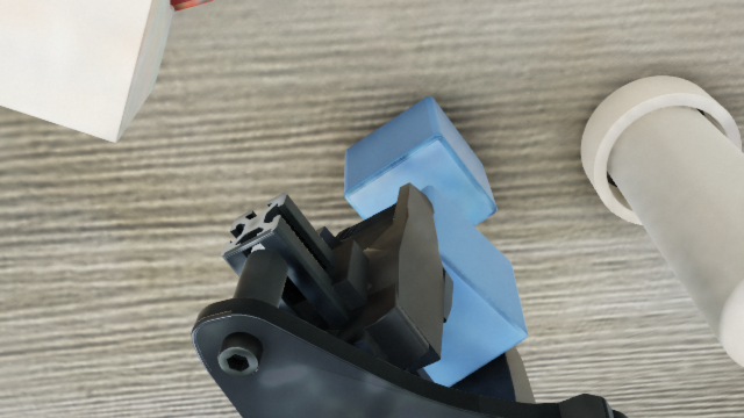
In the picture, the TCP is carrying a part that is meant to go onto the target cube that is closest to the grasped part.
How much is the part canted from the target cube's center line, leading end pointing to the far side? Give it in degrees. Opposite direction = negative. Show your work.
If it were straight, the part would be seen about 32° from end-on
It's seen about 34° from end-on
Its tail end leans 34 - 32 = 2° to the far side, so its leading end points to the near side
Final answer: -2
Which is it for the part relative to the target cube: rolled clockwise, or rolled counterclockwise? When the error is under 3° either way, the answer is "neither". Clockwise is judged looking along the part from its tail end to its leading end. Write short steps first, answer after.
Across its leading end, its midline runs from (375, 293) to (473, 223)
Matched to the target cube, that would run from (371, 289) to (477, 227)
So it's rolled about 6° counterclockwise
Final answer: Counterclockwise
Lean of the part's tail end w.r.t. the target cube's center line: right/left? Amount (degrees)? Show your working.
Leading end at (423, 259)
10 mm back along its center line: (424, 284)
If it were straight, that would be at (426, 283)
The difference has a component of 2.2 px left
At about 4.52 px/mm, that's 2.2 / 4.52 = 0.5 mm
Its tail end leans asin(0.5 / 10) = 3° that way, so its leading end points right
Final answer: Left, 3°
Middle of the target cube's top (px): (421, 204)
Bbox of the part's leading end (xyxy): [332, 180, 513, 330]
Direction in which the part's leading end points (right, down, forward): [0.02, -0.51, 0.86]
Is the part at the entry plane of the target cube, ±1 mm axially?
No
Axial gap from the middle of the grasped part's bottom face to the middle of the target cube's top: 26.9 mm
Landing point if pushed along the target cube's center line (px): (415, 205)
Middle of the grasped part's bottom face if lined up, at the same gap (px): (430, 258)
